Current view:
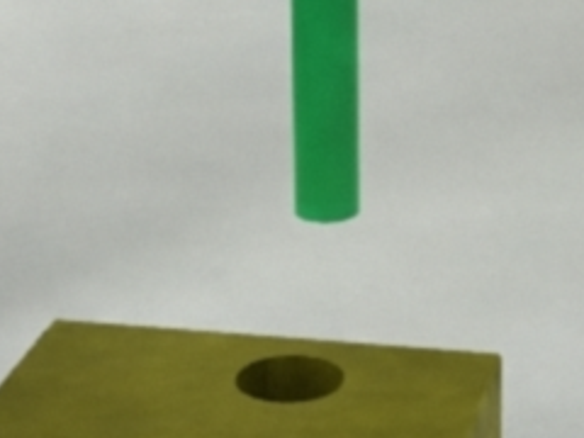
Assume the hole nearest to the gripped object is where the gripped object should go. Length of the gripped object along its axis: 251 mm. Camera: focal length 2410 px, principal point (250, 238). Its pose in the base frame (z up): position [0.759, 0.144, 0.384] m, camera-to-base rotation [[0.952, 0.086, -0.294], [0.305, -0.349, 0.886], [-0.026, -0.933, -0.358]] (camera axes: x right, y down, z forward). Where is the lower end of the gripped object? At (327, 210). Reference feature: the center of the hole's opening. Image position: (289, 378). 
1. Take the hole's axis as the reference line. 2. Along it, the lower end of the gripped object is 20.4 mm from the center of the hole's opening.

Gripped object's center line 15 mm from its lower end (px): (325, 84)
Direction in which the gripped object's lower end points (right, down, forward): [0.03, 0.93, 0.37]
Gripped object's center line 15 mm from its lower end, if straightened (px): (325, 84)

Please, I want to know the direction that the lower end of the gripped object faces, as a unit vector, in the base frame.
[0.00, 0.01, -1.00]

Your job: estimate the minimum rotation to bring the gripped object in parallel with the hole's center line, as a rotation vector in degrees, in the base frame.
[-1, 0, 0]

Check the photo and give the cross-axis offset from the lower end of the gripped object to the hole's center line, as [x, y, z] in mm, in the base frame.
[-4.1, -2.4, 0.0]

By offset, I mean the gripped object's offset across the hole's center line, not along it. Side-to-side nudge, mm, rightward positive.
-4.7 mm

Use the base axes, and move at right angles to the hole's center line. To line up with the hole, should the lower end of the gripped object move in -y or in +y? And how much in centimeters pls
0.24 cm -y

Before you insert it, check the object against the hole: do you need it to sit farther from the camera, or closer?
Closer

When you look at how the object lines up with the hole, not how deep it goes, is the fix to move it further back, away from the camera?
No
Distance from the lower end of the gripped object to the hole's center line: 0.48 cm
